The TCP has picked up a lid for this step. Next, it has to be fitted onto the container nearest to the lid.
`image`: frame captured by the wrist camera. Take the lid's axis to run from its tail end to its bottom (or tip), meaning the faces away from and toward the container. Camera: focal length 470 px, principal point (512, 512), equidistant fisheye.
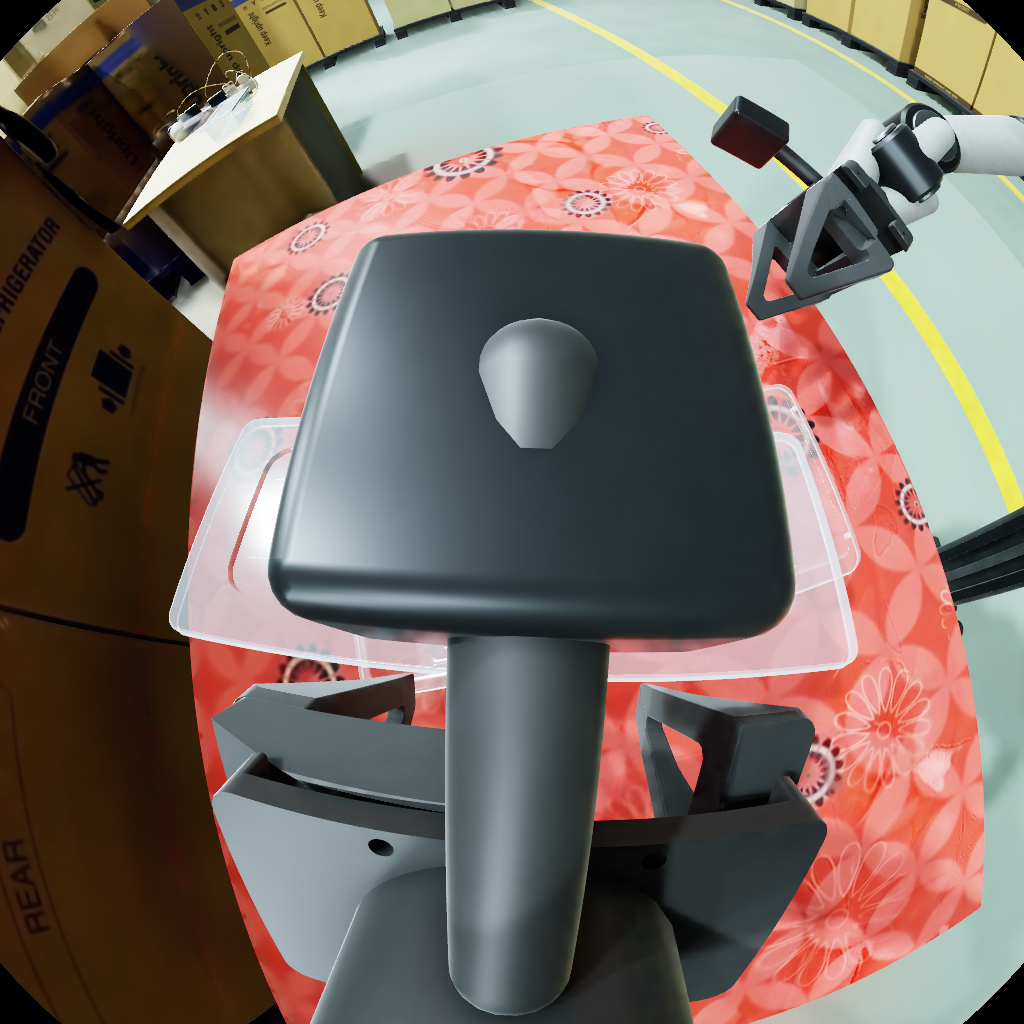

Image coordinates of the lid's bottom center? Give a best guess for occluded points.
(508, 532)

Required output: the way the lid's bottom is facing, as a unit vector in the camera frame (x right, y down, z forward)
[0.03, 0.54, 0.84]

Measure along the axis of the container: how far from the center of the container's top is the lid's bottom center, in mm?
53 mm

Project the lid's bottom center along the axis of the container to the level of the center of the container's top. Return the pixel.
(531, 560)

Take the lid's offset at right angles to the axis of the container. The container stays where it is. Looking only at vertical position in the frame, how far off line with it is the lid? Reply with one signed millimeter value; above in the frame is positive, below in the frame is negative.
-11 mm

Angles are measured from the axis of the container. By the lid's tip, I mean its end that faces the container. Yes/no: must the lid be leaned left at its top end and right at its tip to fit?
yes

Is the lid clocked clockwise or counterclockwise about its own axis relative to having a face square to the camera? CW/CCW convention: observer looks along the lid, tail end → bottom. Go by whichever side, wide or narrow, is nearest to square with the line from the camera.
Clockwise

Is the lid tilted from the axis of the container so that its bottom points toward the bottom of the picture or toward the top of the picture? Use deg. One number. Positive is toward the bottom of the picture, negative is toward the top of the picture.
14

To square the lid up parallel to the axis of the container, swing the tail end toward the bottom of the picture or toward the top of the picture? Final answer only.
Down

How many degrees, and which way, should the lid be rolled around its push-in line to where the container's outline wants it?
14° counterclockwise.

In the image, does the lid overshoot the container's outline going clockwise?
Yes.
